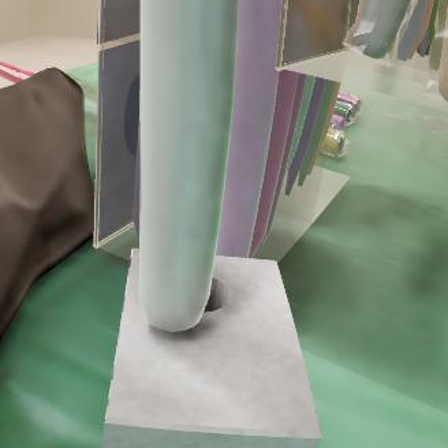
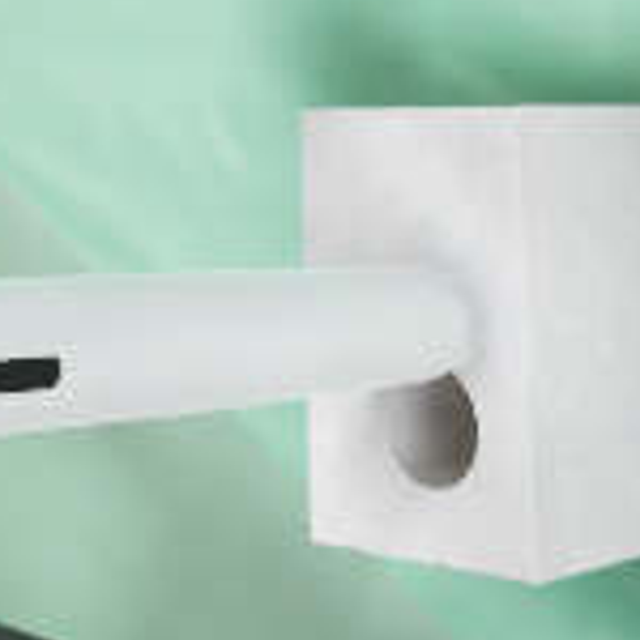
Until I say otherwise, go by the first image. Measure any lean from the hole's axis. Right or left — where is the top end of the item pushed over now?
It is pushed over to the left.

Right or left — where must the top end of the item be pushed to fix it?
It must be pushed to the right.

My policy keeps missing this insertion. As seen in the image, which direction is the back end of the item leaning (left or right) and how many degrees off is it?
Left, 2 degrees

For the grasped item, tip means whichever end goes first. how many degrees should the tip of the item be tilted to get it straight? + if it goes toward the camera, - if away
+2°

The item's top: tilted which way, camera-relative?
Toward the camera.

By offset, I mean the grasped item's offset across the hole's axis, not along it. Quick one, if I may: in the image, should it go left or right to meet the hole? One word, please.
right

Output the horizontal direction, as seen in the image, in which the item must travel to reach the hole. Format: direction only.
right

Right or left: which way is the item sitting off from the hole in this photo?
left

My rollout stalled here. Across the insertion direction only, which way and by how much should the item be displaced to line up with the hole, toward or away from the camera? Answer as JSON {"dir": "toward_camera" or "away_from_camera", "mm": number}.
{"dir": "away_from_camera", "mm": 11}
